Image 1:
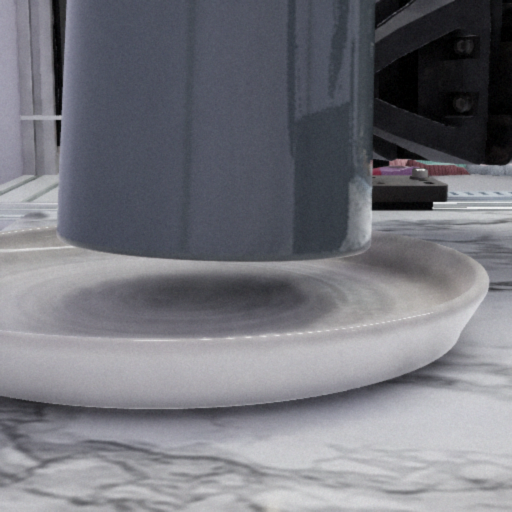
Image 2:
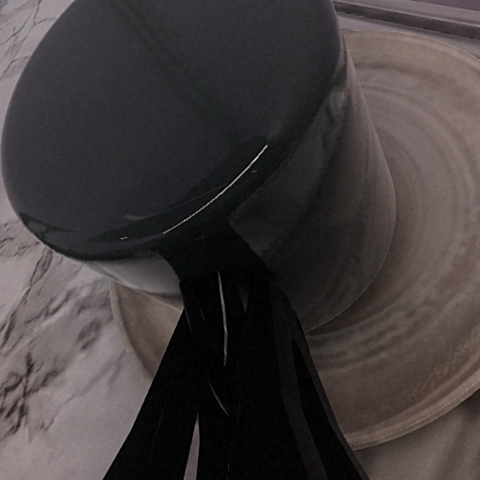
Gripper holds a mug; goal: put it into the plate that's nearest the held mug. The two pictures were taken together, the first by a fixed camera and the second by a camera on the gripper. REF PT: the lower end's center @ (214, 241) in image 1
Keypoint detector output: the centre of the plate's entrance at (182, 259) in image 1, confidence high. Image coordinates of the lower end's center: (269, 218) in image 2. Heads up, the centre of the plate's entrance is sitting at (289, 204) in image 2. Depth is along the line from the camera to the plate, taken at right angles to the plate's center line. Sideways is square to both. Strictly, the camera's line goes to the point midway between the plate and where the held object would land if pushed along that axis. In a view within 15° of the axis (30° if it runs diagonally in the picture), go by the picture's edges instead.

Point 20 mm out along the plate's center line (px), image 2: (271, 179)
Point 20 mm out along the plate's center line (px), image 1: (181, 195)
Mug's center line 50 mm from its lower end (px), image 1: (220, 78)
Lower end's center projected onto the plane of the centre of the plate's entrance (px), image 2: (274, 224)
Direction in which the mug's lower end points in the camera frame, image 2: [0.40, 0.34, 0.85]
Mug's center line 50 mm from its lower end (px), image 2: (212, 154)
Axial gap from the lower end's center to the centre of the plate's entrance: 5.7 mm
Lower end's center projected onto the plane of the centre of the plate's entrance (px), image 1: (215, 259)
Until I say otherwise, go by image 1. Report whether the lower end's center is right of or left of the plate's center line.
Right
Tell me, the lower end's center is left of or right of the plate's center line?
Right
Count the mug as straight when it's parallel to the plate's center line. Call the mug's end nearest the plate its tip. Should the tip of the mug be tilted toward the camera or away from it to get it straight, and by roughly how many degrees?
Away from the camera, 3.1°
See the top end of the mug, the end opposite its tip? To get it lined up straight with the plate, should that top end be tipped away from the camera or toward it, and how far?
Toward the camera, 3.1 degrees.
